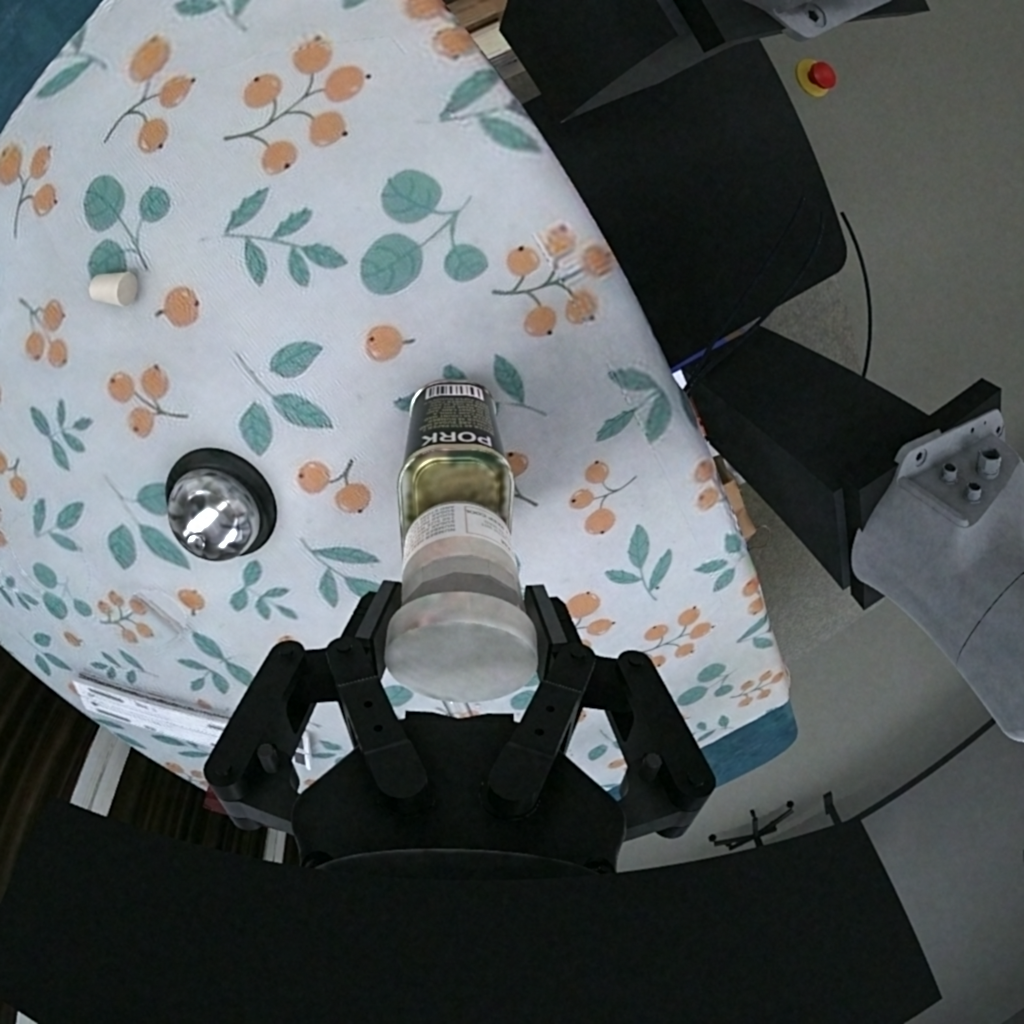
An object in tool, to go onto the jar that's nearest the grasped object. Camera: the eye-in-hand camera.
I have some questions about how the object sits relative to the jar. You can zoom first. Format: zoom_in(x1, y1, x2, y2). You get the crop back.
zoom_in(320, 490, 590, 760)
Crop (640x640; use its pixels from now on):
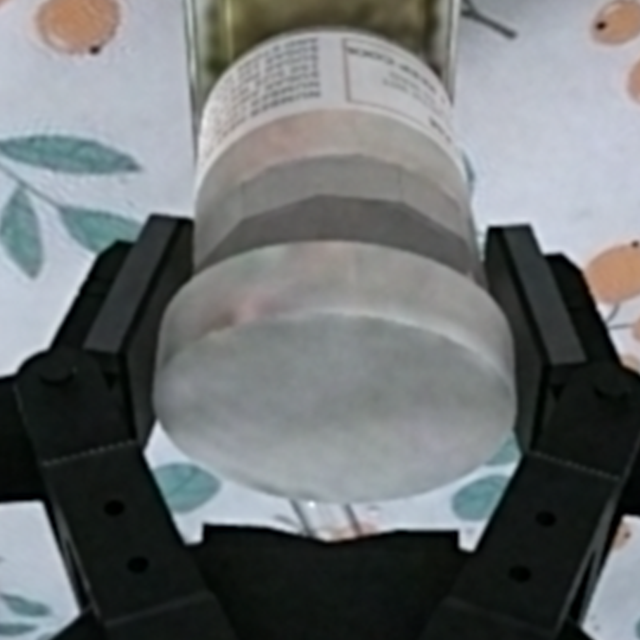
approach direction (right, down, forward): [-0.12, -0.54, 0.84]
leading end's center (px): (336, 353)
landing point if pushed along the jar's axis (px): (333, 309)
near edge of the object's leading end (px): (326, 239)
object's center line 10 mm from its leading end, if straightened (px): (339, 401)
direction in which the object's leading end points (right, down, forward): [-0.04, -0.65, 0.76]
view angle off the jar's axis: 44.9 degrees
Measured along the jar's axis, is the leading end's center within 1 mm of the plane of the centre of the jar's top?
no
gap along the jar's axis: 9.8 mm
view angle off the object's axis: 55.1 degrees
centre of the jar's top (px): (338, 310)
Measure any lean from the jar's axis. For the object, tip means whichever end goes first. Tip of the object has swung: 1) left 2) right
2
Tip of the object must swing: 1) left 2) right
1
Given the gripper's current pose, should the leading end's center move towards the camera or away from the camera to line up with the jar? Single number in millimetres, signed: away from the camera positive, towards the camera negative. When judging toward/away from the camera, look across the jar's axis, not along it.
0.2
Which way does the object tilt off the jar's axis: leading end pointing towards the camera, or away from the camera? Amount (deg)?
towards, 8.0 degrees
